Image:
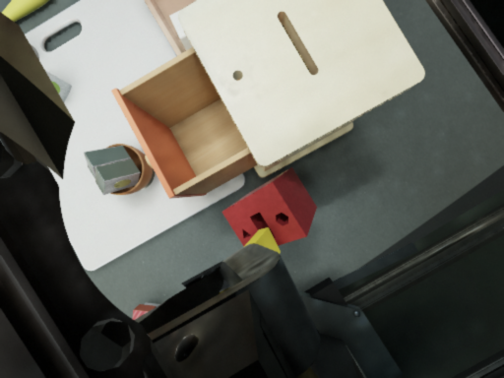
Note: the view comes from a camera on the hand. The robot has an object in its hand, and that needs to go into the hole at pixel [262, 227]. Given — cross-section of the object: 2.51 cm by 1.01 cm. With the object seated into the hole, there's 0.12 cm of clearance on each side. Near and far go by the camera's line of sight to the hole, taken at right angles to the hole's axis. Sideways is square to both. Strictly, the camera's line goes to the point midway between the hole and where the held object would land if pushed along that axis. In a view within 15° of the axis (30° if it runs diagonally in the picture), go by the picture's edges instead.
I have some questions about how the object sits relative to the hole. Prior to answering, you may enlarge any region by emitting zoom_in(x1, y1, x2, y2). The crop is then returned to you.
zoom_in(220, 190, 320, 290)
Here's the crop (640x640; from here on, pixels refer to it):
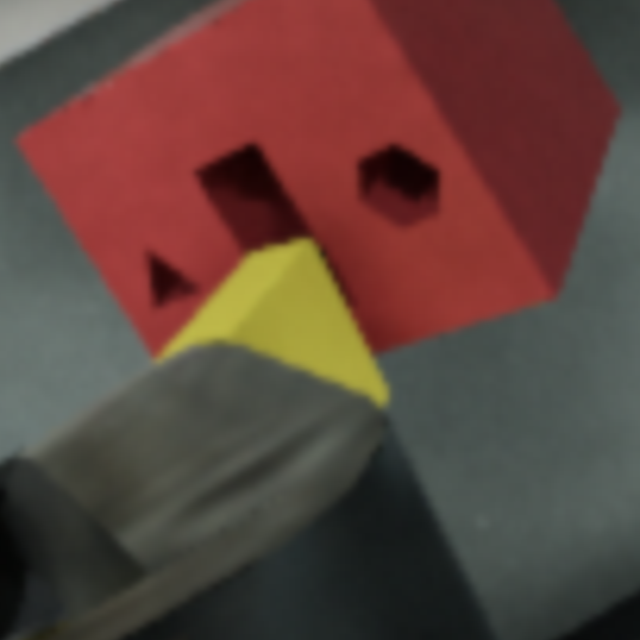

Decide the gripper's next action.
Twist the object 7° anticlockwise, as seen from its tail end. Move the object 11.9 mm to the left and 3.0 mm toward the viewer. Then slide it straight in.

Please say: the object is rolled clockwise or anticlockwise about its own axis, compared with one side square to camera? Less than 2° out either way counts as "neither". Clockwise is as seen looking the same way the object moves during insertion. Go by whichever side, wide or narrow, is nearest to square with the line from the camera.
clockwise

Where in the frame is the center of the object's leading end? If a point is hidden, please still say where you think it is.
[322, 319]

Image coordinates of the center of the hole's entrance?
[273, 238]

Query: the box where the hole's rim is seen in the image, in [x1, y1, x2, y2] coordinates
[191, 140, 360, 331]

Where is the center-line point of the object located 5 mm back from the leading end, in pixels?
[308, 339]

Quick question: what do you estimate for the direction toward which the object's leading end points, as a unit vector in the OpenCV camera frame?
[0.48, -0.30, 0.82]

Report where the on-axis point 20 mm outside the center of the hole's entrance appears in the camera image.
[209, 316]

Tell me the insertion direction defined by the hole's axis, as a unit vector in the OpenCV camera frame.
[0.46, -0.31, 0.83]

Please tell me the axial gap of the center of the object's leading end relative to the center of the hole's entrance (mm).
3.6

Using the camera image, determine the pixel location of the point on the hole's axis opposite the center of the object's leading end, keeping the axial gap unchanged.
[263, 251]

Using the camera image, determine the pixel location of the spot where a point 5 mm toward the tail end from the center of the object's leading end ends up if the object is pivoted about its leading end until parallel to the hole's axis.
[309, 340]

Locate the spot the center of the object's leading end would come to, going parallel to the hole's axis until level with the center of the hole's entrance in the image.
[332, 304]
